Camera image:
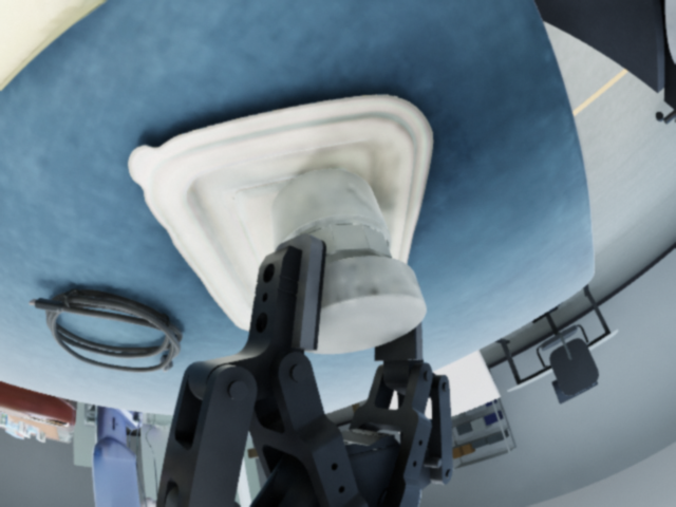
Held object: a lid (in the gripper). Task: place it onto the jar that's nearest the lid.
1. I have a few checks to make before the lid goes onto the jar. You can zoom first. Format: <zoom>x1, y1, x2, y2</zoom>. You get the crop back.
<zoom>210, 190, 420, 400</zoom>
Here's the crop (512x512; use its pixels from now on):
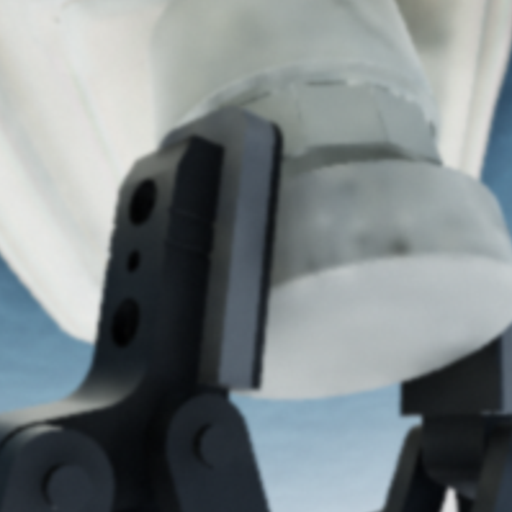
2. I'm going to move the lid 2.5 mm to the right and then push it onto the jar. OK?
No. That move goes the wrong way. Shift the lid 2.5 mm to the left. Then push it straight on.
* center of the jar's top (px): x=320, y=230
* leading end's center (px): x=342, y=254
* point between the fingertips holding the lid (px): x=353, y=199
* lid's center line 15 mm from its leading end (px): x=360, y=337
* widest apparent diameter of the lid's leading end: 326 px
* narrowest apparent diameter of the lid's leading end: 152 px
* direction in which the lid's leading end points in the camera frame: [-0.18, -0.80, 0.57]
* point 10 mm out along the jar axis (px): x=333, y=282
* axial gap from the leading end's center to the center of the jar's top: 5.2 mm
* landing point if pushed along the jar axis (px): x=335, y=227
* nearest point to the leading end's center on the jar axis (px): x=326, y=256
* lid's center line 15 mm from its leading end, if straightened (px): x=363, y=335
